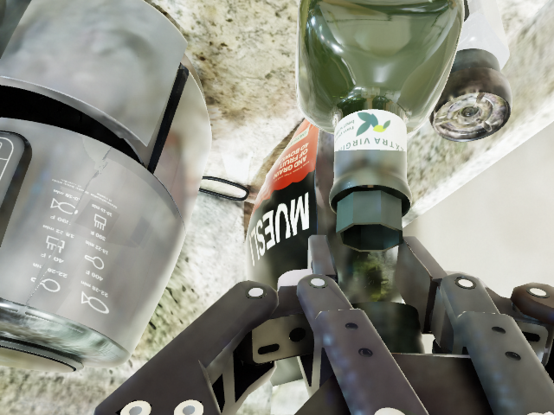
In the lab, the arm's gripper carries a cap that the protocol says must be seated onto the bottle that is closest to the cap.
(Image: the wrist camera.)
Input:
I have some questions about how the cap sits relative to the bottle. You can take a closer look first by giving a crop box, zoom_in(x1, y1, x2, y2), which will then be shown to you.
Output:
zoom_in(280, 180, 470, 370)
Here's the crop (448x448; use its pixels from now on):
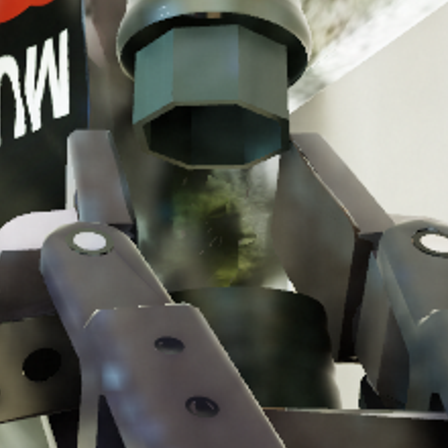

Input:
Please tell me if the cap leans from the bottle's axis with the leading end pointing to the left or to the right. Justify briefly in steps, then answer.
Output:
Leading end at [217, 318]
10 mm back along its center line: [225, 387]
If it were straight, that would be at [218, 386]
The difference has a component of 7.4 px to the right
At about 7.12 px/mm, that's 7.4 / 7.12 = 1.0 mm
Its back end leans asin(1.0 / 10) = 6° that way, so its leading end points to the left
Answer: Left

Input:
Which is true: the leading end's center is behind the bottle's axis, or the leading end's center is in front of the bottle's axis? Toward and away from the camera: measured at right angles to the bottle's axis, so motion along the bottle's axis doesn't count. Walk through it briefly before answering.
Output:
Leading end at [217, 318], bottle at [212, 136]
Gap along the axis ≈ 28.4 mm
Pushed straight on, it lands at [217, 148]
Its miss has a component of 11.6 px away from the viewer
Scale that way ≈ 2.78 px/mm
Offset = 11.6 / 2.78 = 4.2 mm
Answer: Behind

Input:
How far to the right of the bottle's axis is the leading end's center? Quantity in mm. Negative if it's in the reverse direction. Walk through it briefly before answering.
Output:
Leading end at [217, 318], bottle at [212, 136]
Gap along the axis ≈ 28.4 mm
Pushed straight on, it lands at [217, 148]
Its miss has a component of 5.2 px to the right
Scale that way ≈ 6.31 px/mm
Offset = 5.2 / 6.31 = 0.8 mm
Answer: 0.8

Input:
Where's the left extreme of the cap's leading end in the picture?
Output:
[113, 323]

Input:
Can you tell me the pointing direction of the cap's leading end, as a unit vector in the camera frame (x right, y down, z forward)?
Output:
[0.01, -0.86, 0.51]

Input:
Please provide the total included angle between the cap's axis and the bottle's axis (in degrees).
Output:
6
